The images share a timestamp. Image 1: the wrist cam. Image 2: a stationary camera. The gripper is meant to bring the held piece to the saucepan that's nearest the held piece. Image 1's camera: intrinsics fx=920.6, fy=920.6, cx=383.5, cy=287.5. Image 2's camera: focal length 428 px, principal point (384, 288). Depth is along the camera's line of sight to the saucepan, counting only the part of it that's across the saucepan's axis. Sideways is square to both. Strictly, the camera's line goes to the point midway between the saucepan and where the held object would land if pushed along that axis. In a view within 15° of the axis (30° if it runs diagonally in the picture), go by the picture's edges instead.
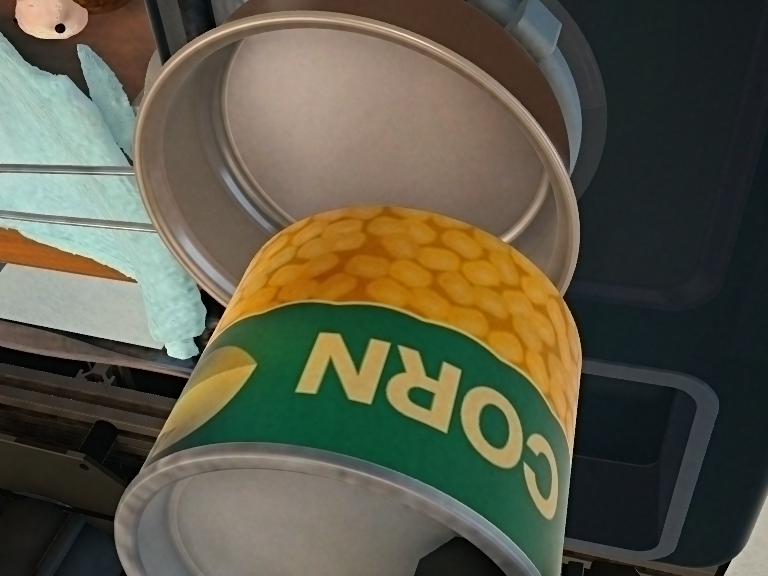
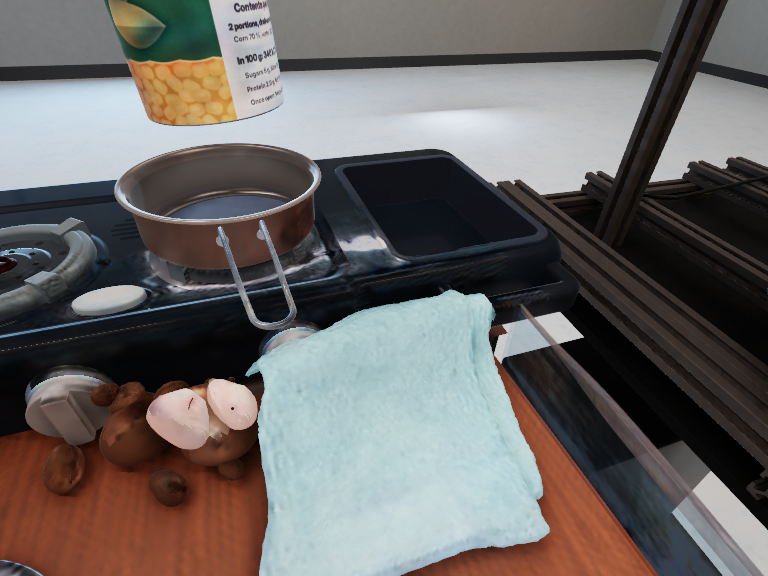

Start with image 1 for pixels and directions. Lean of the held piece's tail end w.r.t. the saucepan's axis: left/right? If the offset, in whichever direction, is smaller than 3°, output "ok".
ok

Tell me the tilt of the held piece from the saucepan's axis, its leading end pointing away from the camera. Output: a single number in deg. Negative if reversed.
4.4

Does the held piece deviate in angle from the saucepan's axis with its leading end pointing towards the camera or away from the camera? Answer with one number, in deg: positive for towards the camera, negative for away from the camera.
-4.4

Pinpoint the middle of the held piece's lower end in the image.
(405, 344)

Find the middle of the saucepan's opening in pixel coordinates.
(348, 222)

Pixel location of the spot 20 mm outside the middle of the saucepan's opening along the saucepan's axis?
(320, 287)

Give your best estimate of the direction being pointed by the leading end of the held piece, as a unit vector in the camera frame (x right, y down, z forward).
[0.23, -0.65, 0.73]

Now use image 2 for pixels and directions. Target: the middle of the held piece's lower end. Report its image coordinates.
(218, 106)

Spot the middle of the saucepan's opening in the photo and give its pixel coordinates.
(224, 176)

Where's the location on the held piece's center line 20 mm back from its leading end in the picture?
(206, 61)

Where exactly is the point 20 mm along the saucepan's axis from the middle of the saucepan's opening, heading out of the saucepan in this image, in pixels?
(216, 136)

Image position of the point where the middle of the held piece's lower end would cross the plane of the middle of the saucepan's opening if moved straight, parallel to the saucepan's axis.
(229, 161)

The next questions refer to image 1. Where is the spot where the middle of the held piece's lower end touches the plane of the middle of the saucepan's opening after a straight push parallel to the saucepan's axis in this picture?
(437, 246)
